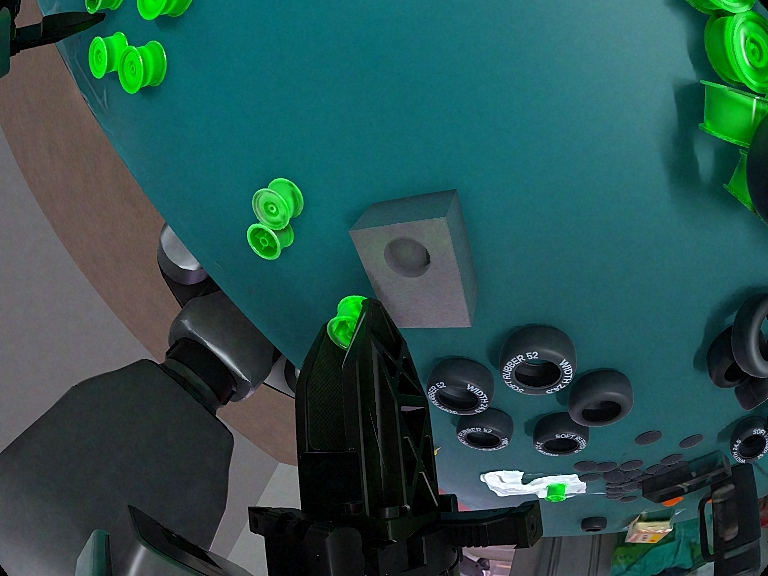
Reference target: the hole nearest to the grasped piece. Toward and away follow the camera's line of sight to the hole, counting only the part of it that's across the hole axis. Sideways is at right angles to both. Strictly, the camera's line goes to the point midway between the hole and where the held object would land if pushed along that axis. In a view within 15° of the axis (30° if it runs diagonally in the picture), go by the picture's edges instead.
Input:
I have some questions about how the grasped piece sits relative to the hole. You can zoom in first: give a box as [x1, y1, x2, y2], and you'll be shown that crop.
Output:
[310, 220, 490, 400]
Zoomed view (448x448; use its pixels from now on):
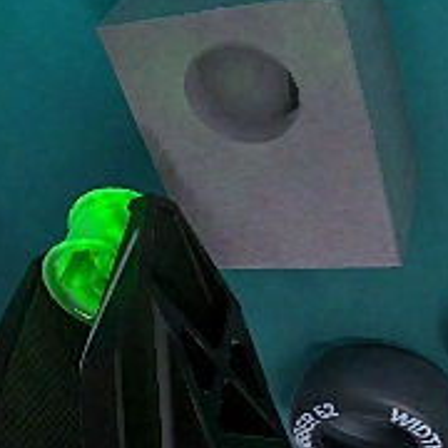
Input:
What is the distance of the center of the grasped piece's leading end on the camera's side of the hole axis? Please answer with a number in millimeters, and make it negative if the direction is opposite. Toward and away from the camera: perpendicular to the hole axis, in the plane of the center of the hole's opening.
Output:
-12
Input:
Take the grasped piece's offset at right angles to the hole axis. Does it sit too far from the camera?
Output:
Yes.
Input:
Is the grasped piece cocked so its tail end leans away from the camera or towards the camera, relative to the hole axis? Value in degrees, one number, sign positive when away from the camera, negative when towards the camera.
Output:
-3
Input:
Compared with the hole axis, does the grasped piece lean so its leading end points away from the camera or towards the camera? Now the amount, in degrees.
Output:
Away, 3°
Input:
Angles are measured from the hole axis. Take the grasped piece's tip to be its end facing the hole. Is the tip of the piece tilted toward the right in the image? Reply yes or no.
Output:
no
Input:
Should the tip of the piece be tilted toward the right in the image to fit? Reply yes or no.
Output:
yes
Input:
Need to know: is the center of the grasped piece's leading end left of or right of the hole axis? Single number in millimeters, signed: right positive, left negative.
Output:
-6
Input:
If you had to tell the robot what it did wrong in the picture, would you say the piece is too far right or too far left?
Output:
I'd say it's too far left.
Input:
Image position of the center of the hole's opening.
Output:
(240, 94)
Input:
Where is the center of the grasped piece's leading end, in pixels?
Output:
(128, 235)
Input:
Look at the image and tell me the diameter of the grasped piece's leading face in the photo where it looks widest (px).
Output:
124 px
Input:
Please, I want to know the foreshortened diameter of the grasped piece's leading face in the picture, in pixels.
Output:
84 px
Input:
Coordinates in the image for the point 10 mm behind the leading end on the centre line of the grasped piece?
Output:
(108, 279)
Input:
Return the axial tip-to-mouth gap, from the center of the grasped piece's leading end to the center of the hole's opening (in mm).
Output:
31 mm
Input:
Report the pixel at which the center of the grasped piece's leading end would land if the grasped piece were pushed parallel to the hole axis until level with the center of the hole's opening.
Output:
(189, 124)
